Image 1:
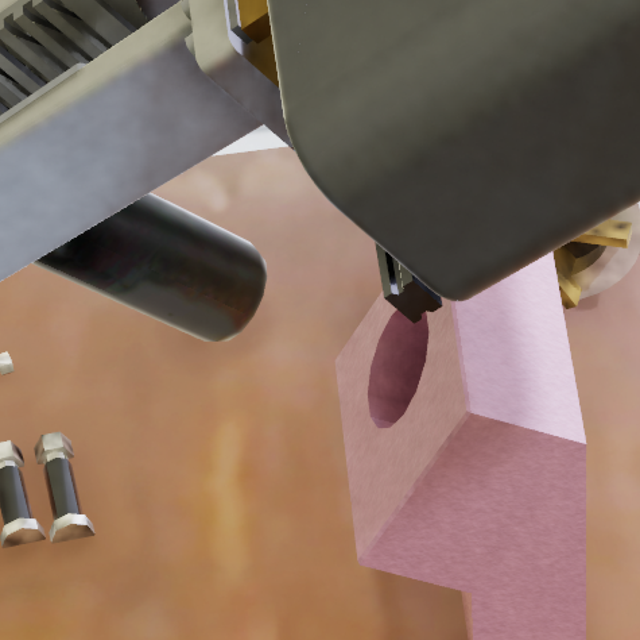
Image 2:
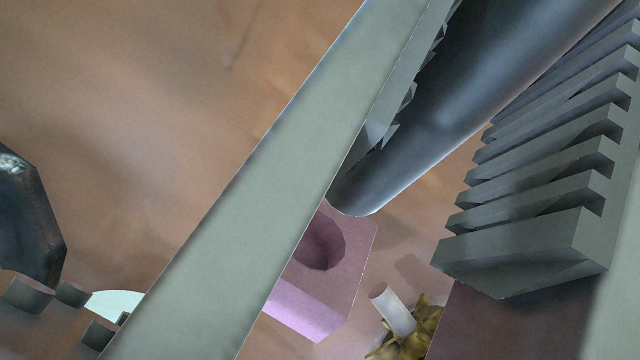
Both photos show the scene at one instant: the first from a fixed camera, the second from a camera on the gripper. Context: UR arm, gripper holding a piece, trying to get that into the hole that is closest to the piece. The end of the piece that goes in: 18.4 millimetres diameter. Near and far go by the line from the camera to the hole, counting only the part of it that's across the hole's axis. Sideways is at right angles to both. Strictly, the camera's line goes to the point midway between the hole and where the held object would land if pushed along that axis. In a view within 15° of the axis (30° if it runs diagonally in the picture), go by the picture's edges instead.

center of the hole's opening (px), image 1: (397, 364)
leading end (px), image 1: (243, 299)
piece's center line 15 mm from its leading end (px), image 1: (170, 266)
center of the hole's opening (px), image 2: (314, 237)
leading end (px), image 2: (347, 189)
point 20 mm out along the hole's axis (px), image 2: (343, 204)
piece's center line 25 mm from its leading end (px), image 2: (396, 133)
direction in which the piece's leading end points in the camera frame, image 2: [-0.34, 0.47, 0.81]
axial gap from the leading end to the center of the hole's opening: 3.32 cm
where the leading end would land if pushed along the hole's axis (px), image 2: (296, 250)
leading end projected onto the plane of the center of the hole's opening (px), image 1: (421, 348)
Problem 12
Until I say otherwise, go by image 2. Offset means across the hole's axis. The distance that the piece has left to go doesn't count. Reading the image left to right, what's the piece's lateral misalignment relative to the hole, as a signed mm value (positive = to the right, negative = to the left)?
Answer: -1.9 mm
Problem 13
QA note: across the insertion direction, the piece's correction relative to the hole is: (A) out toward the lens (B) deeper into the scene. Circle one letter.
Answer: B
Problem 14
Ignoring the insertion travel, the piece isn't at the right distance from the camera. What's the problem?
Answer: It's too close to the camera.
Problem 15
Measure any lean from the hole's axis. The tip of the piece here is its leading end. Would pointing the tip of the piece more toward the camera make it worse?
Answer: No
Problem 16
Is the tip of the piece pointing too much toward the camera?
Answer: No
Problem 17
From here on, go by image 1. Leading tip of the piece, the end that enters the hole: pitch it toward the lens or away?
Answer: Toward the lens
